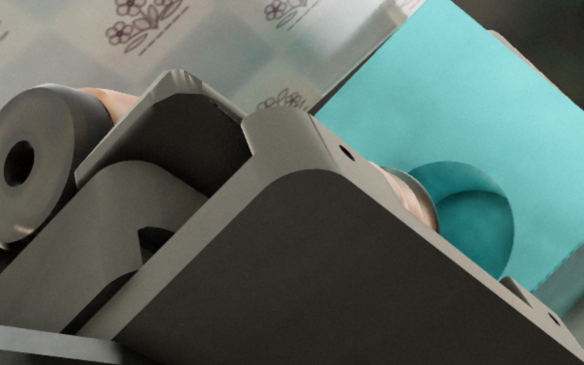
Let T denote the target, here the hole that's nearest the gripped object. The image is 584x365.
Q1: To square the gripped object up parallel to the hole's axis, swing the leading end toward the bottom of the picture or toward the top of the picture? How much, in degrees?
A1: down, 5 degrees

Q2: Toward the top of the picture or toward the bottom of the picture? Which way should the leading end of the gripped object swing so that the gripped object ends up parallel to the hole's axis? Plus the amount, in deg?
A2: down, 5 degrees

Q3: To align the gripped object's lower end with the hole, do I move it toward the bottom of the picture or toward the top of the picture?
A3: up

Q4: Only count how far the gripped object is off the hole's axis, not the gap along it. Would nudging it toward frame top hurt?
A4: No

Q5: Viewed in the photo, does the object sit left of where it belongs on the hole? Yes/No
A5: Yes

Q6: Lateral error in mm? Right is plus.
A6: -17.5 mm

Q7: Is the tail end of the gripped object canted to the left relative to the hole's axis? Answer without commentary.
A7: yes

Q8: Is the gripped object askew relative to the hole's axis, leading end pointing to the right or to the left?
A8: right
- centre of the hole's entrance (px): (436, 236)
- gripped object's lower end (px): (374, 243)
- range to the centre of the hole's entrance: 25.6 cm
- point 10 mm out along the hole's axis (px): (425, 228)
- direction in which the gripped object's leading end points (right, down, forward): [0.54, 0.19, 0.82]
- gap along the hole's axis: 7.4 mm
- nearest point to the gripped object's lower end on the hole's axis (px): (428, 230)
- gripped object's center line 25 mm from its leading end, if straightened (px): (340, 223)
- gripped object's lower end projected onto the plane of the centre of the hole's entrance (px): (384, 248)
